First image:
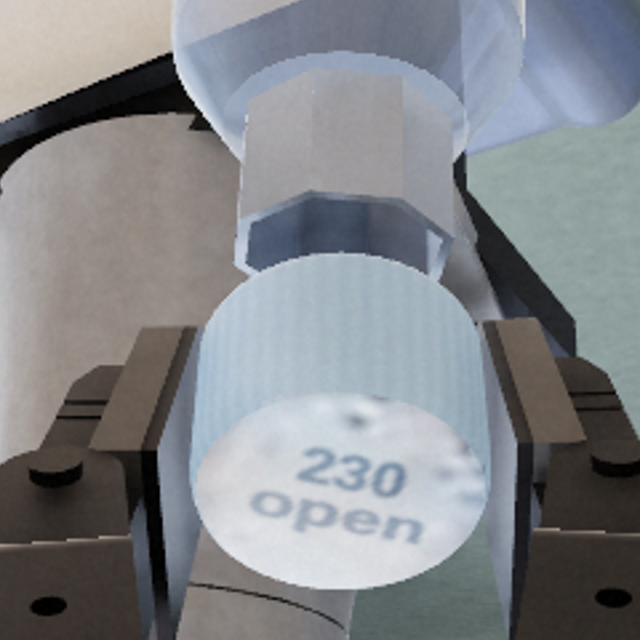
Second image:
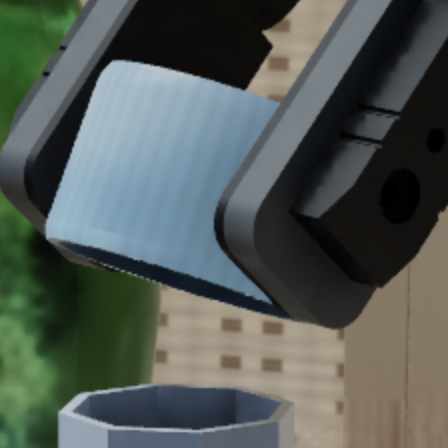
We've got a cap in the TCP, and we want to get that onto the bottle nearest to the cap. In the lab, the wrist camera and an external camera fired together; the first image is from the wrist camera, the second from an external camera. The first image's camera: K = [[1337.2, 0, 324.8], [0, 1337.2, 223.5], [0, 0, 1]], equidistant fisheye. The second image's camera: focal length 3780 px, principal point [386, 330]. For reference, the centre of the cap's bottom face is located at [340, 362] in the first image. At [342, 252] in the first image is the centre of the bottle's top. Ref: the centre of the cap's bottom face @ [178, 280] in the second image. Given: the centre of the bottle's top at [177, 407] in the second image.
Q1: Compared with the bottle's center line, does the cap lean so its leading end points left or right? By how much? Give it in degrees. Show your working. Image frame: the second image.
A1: Leading end at [178, 280]
20 mm back along its center line: [229, 121]
If it were straight, that would be at [178, 113]
The difference has a component of 51.1 px right
At about 8.45 px/mm, that's 51.1 / 8.45 = 6.0 mm
Its back end leans asin(6.0 / 20) = 17° that way, so its leading end points left
Answer: Left, 17 deg
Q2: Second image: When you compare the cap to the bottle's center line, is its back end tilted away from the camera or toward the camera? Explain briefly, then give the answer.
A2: If it were straight, the cap would be seen about 80° from end-on
It's seen about 94° from end-on
Its back end leans 94 - 80 = 14° away from the camera, so its leading end points toward the camera
Answer: Away
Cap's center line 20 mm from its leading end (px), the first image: [340, 483]
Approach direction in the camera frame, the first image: [0.03, -0.85, 0.53]
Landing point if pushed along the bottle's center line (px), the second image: [178, 407]
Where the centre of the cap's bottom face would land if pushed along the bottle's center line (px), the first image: [343, 252]
